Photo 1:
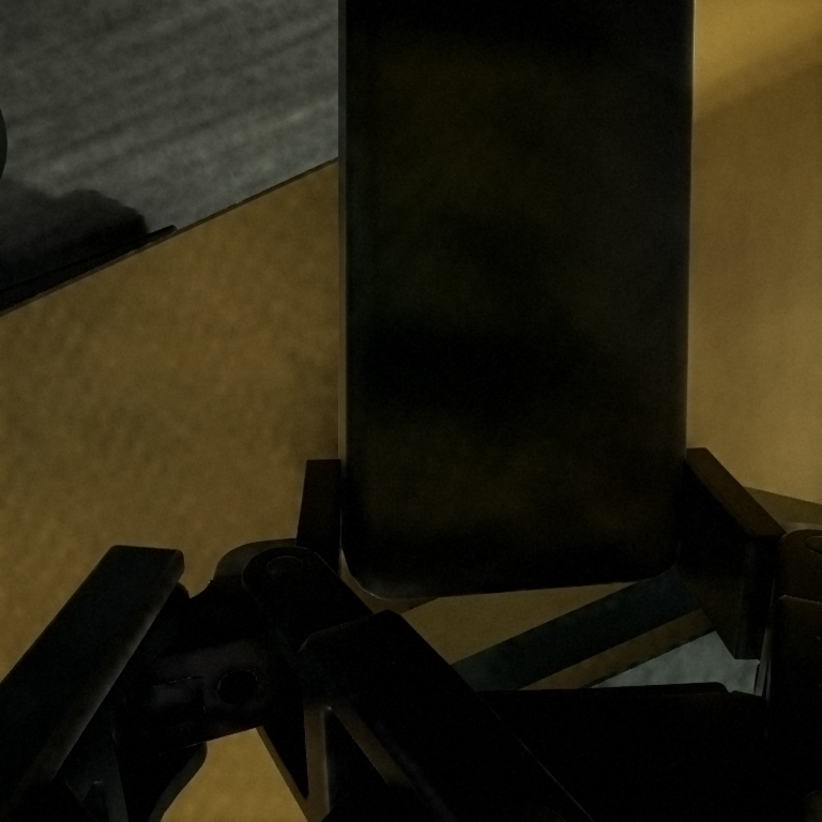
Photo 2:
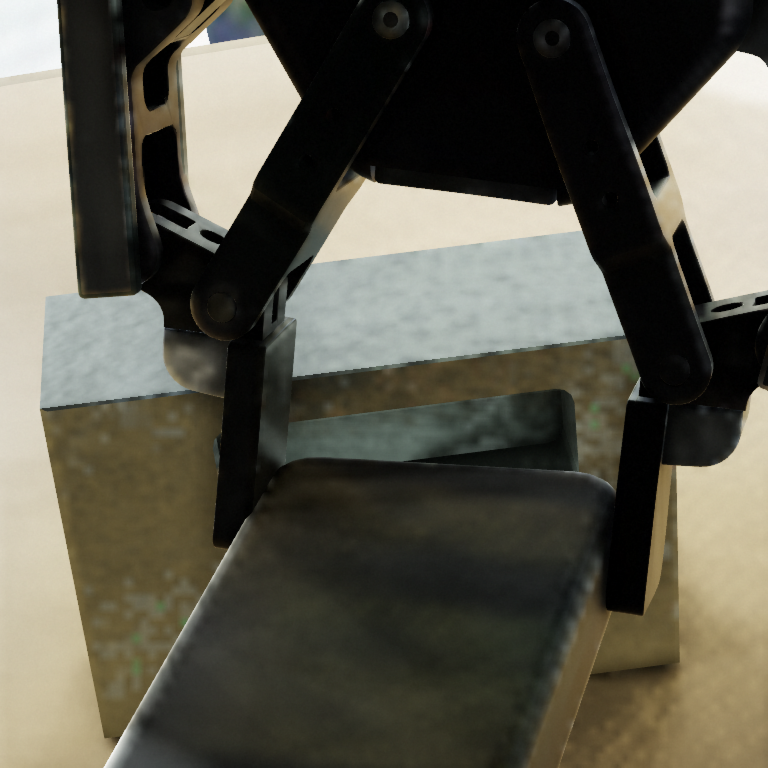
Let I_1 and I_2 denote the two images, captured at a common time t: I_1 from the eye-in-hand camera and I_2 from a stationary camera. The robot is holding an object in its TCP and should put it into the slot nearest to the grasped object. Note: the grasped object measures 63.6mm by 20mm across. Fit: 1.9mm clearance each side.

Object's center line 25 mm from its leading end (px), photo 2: x=423, y=579
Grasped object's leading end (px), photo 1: x=506, y=579
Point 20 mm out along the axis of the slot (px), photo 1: x=540, y=540
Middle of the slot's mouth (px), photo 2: x=398, y=462
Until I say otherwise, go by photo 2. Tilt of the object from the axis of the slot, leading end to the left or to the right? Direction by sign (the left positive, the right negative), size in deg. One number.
-19
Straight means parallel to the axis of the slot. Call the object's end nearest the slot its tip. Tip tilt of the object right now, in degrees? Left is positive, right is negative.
-19°
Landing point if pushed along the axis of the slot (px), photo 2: x=445, y=460
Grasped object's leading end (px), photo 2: x=455, y=507
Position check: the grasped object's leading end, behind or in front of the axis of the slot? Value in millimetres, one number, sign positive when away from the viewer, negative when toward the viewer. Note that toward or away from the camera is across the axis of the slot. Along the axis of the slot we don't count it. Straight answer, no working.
+1.7
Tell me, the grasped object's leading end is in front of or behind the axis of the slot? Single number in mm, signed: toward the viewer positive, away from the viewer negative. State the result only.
-1.7
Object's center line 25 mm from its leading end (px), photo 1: x=507, y=451
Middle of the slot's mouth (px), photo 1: x=575, y=634
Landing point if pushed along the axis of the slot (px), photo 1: x=534, y=651
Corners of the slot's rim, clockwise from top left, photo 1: x=406, y=683, x=699, y=554, x=760, y=580, x=426, y=731
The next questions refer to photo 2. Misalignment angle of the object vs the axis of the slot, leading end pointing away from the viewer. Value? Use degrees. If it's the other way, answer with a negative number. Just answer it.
+8
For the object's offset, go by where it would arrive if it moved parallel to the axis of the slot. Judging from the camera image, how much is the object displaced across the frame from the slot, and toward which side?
8.5 mm toward the right
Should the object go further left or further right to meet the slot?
left
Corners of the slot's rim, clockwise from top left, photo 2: x=210, y=432, x=575, y=386, x=580, y=492, x=226, y=537
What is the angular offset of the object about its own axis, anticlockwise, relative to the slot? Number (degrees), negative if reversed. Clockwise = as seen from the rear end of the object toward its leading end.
-1
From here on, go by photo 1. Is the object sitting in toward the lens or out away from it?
in
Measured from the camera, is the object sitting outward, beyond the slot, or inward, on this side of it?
Inward
